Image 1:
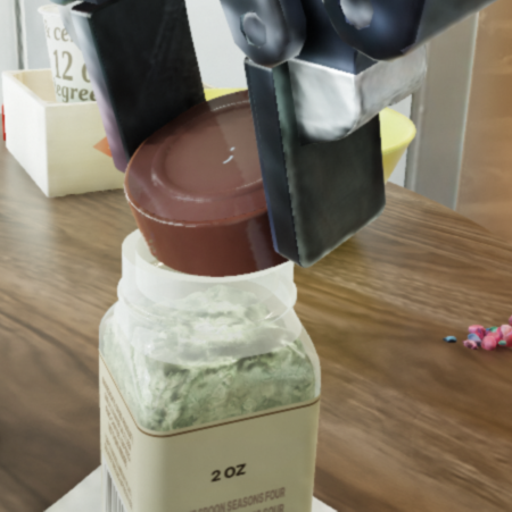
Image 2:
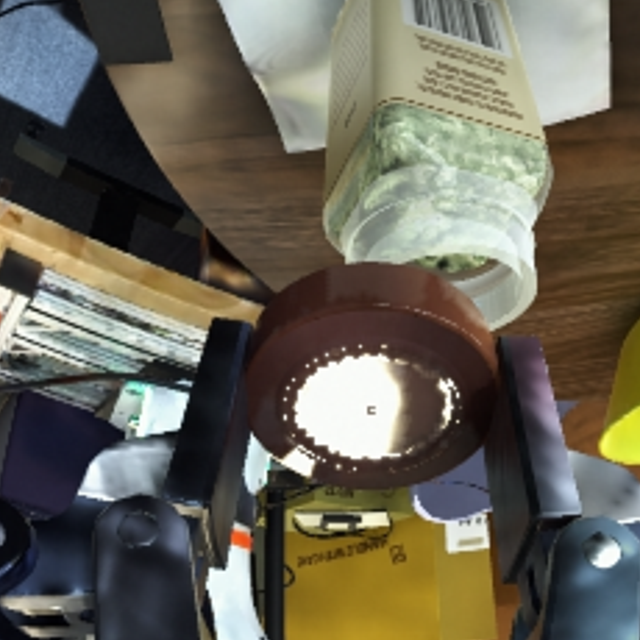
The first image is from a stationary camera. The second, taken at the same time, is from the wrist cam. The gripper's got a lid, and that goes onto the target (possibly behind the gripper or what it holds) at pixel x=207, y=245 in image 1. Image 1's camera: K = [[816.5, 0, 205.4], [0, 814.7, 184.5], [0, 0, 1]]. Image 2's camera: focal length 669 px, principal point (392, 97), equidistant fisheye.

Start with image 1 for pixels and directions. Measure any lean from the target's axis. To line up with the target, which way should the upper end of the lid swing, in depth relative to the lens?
Away from the lens

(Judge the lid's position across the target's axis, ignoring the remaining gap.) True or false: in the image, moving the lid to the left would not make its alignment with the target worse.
True

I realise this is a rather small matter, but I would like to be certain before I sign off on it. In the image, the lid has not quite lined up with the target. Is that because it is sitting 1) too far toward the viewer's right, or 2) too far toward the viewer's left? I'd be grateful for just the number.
1

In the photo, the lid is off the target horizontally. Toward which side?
The right side

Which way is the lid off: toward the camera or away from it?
Toward the camera, 12.7 mm.

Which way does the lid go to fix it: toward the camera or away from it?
Away from the camera, 12.7 mm.

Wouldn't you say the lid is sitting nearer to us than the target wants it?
Yes

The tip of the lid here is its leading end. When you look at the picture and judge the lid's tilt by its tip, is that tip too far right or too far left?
The tip is too far right.

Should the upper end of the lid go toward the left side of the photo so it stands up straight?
No
